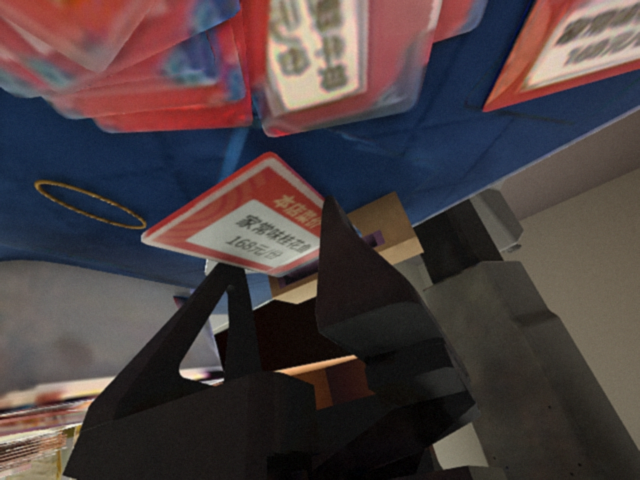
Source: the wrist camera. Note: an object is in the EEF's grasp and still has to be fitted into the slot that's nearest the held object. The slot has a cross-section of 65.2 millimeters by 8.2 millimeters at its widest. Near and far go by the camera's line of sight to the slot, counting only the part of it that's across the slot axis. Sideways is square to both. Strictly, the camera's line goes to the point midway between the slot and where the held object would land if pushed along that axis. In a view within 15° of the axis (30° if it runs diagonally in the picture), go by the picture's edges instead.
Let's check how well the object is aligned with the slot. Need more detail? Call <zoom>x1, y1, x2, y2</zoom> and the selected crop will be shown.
<zoom>100, 110, 370, 380</zoom>
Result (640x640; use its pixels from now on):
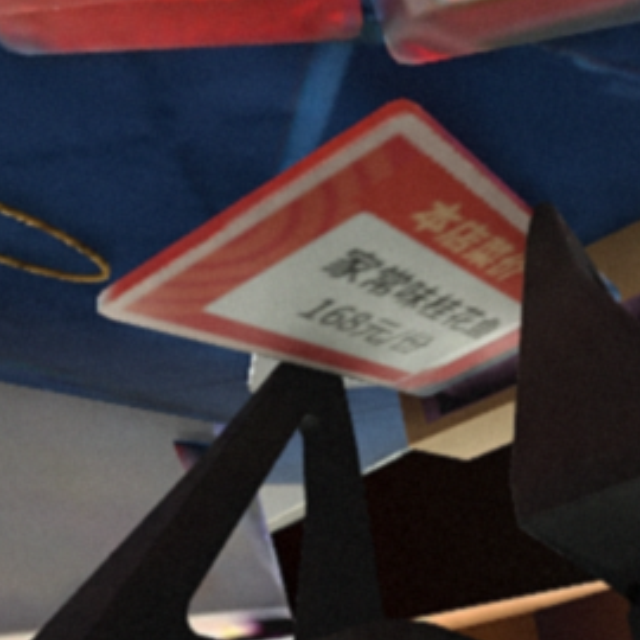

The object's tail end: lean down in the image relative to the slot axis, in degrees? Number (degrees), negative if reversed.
2

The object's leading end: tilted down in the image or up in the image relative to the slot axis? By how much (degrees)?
2° up

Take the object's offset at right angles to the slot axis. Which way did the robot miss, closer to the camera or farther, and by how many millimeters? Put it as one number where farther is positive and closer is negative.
+3 mm

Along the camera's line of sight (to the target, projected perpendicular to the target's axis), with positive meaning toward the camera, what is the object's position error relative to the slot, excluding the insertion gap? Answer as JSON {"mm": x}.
{"mm": -3}

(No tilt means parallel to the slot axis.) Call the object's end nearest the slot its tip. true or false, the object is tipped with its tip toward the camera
false

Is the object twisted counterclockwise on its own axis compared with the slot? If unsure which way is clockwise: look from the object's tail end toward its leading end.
yes

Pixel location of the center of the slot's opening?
x=539, y=357

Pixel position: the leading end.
x=519, y=346

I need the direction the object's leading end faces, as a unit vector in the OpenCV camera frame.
[0.42, 0.25, 0.87]

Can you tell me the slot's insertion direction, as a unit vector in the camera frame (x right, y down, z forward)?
[0.43, 0.30, 0.85]

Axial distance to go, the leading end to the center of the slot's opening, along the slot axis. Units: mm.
7 mm

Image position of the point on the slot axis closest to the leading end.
x=528, y=351

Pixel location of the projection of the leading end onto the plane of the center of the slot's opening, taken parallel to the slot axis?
x=530, y=353

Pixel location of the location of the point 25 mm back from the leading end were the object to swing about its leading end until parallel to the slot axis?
x=471, y=319

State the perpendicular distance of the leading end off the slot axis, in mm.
3
